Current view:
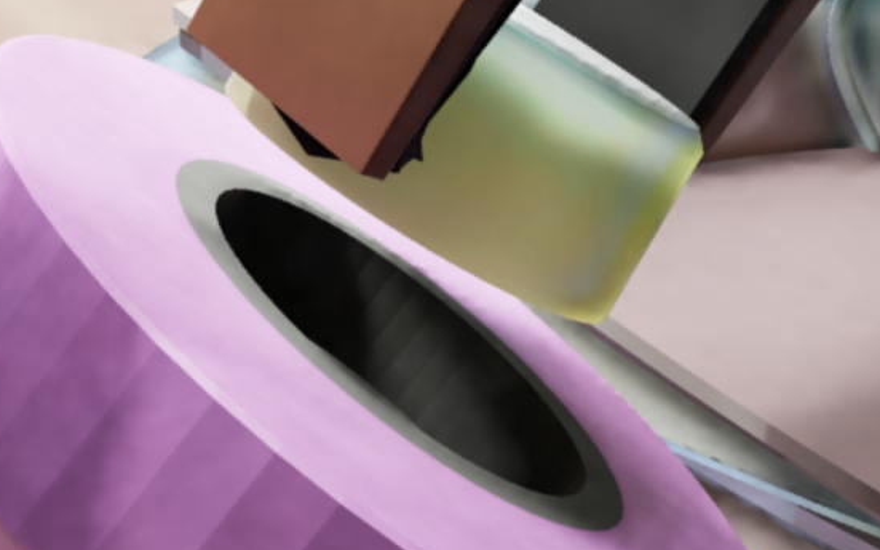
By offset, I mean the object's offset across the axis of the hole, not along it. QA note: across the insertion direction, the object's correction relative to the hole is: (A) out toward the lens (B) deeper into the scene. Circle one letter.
A

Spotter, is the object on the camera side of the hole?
No

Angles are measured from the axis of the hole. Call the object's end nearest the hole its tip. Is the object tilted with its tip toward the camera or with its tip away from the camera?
It's tilted 3° with its tip toward the camera.

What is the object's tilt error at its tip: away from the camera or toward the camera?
The tip is off by 3° toward the camera.

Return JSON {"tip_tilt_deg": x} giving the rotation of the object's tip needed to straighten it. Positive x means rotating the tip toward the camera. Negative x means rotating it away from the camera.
{"tip_tilt_deg": -3}

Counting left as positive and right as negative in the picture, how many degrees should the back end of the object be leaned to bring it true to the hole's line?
-6°

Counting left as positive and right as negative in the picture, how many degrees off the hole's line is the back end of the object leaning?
6°

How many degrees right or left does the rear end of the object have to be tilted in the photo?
6° right.

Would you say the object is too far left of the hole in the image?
Yes
